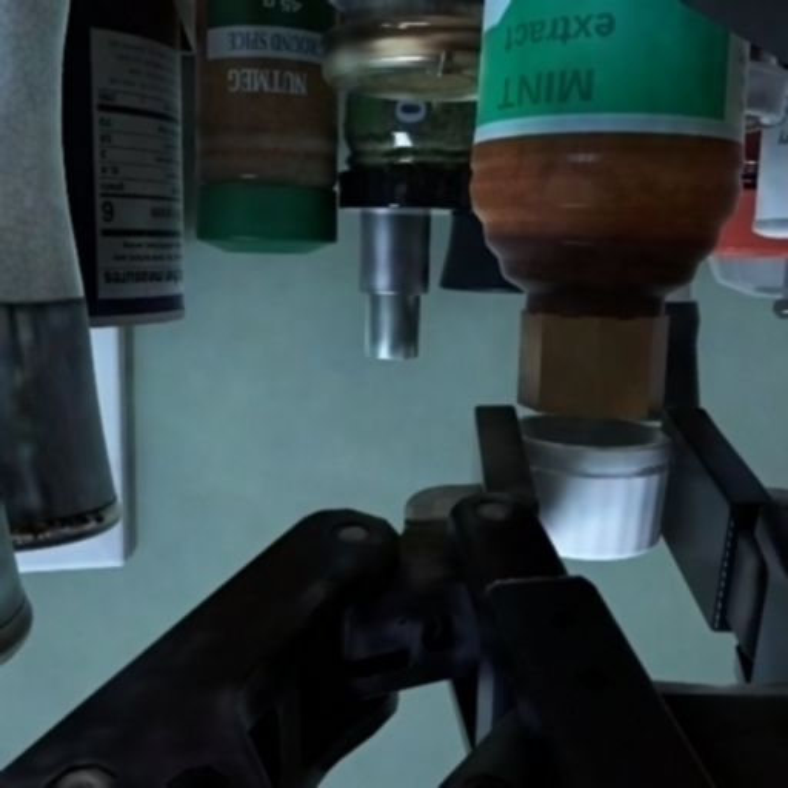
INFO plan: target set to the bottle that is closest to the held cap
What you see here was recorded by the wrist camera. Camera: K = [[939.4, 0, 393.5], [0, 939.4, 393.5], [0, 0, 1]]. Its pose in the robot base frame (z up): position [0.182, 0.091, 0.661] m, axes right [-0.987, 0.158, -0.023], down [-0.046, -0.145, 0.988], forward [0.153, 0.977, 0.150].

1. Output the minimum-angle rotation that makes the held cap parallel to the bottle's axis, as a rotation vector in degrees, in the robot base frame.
[1, 0, 0]
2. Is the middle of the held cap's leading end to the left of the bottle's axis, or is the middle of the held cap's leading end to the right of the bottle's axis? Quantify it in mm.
left, 0.3 mm
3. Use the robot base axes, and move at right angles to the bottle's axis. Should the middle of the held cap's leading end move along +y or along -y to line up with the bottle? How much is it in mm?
-y, 1.5 mm
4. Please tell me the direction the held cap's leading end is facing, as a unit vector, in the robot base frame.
[0.00, -0.03, -1.00]
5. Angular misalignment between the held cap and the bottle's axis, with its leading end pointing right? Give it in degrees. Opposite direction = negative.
0
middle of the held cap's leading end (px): [585, 429]
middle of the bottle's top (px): [589, 406]
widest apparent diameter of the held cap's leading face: 175 px
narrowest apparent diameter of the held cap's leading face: 35 px
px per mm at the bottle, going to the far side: 0.9
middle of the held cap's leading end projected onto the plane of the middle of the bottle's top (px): [587, 405]
